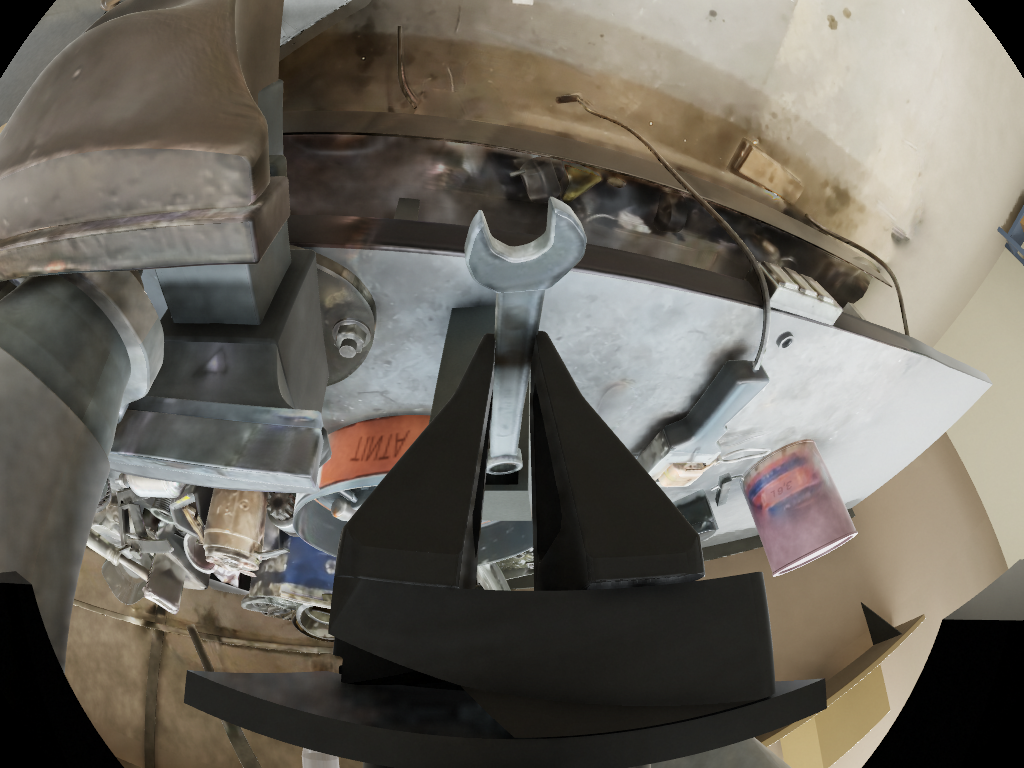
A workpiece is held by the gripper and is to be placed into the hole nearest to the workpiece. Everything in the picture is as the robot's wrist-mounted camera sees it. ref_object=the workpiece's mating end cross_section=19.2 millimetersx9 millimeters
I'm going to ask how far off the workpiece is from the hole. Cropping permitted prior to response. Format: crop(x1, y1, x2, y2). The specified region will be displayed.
crop(430, 370, 570, 510)
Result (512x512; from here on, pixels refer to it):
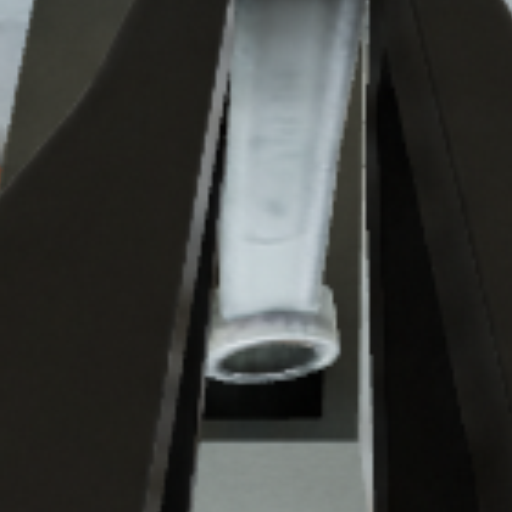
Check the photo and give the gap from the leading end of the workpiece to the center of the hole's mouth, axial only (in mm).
4.2
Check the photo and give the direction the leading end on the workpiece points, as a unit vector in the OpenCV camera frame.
[-0.06, 0.50, 0.86]
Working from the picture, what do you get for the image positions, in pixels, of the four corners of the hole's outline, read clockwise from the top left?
x=180, y=352, x=324, y=351, x=322, y=419, x=174, y=419
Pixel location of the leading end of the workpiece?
x=263, y=353
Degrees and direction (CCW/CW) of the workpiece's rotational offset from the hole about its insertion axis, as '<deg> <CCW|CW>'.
9 CCW
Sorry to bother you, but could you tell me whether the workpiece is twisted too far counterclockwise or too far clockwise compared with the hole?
Counterclockwise
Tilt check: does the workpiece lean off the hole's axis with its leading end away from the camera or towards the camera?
away
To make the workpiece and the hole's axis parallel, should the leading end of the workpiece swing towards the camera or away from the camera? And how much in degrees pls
12° towards
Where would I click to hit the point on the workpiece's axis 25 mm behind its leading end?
x=270, y=291
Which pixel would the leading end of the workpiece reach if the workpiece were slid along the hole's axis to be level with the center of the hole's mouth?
x=266, y=367
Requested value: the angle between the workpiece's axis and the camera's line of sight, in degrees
19
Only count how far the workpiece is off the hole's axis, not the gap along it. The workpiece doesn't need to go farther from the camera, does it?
No, it doesn't.
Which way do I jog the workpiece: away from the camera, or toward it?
toward
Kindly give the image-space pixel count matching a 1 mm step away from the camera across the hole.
6.1
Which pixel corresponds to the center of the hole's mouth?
x=250, y=385
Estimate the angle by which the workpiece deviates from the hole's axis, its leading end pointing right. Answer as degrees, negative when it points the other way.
-6
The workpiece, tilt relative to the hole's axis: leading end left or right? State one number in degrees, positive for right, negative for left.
-6
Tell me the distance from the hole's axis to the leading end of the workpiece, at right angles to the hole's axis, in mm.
3.7
